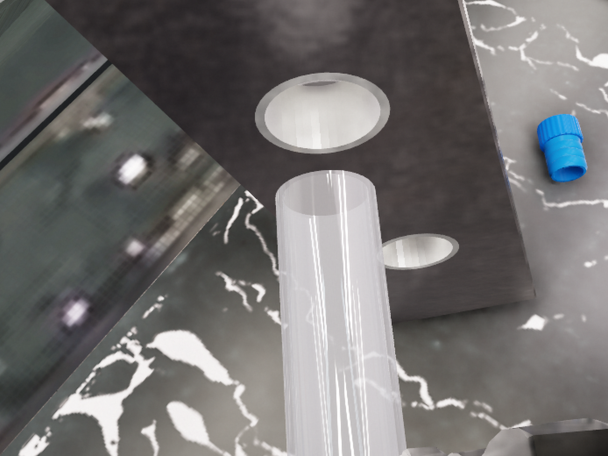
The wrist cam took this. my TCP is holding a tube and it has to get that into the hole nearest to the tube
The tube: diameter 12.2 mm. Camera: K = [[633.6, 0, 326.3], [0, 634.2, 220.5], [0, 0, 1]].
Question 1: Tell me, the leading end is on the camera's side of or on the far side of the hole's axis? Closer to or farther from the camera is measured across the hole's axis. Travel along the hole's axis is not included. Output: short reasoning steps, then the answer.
Leading end at [325, 196], hole at [322, 116]
Gap along the axis ≈ 15.4 mm
Pushed straight in, it lands at [317, 94]
Its miss has a component of 23.1 px towards the camera
Scale that way ≈ 4.45 px/mm
Offset = 23.1 / 4.45 = 5.2 mm
=> camera's side
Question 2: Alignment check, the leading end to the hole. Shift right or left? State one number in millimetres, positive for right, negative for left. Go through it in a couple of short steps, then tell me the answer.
Leading end at [325, 196], hole at [322, 116]
Gap along the axis ≈ 15.4 mm
Pushed straight in, it lands at [317, 94]
Its miss has a component of 3.7 px left
Scale that way ≈ 7.32 px/mm
Offset = 3.7 / 7.32 = 0.5 mm
=> +0.5
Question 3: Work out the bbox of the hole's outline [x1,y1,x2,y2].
[265, 79, 380, 148]
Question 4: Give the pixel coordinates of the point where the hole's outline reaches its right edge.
[380, 111]
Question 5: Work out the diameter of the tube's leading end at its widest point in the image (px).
100
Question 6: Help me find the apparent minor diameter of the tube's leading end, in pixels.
48
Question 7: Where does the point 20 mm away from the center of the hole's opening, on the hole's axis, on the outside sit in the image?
[334, 247]
